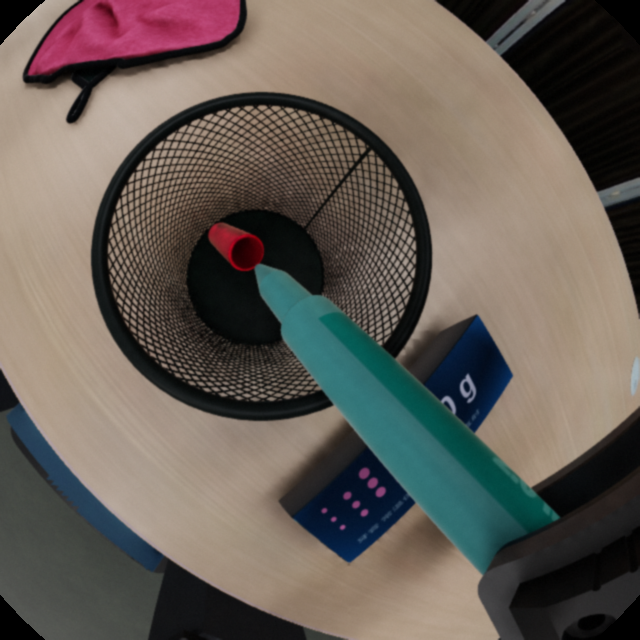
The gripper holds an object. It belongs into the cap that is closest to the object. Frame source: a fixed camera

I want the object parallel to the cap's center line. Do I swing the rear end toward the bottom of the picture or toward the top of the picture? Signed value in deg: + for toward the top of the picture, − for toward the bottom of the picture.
+6
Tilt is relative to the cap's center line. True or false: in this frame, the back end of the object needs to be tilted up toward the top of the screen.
True
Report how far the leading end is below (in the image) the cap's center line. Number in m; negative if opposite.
-0.002
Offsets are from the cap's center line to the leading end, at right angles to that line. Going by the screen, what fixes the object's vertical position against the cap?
Bring it lower
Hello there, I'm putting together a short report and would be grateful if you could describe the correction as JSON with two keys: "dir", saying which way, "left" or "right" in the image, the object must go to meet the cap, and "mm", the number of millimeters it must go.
{"dir": "right", "mm": 4}
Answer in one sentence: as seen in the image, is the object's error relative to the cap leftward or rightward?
Its error is leftward.
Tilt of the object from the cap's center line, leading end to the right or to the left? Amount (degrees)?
2° right
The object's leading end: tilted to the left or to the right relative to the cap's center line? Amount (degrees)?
2° right
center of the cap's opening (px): [247, 253]
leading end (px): [258, 267]
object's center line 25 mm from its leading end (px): [290, 302]
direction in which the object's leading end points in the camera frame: [-0.52, -0.53, 0.66]
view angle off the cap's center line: 26°
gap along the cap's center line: 0.024 m
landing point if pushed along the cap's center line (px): [236, 251]
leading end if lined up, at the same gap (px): [270, 269]
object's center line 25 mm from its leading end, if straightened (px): [292, 293]
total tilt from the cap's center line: 7°
